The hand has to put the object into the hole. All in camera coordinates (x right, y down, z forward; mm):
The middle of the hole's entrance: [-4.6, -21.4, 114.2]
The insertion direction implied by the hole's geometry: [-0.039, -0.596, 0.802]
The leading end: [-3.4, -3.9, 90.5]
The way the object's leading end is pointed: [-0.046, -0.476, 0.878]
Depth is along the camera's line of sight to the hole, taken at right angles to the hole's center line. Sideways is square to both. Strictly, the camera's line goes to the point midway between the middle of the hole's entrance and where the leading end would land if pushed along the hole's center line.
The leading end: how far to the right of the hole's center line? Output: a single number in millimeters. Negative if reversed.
0
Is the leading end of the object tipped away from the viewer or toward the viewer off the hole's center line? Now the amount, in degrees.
8.1 degrees away
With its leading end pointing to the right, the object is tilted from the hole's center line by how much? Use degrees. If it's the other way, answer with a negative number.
-0.4
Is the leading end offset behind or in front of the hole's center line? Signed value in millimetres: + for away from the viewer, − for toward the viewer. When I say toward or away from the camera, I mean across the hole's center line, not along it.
0
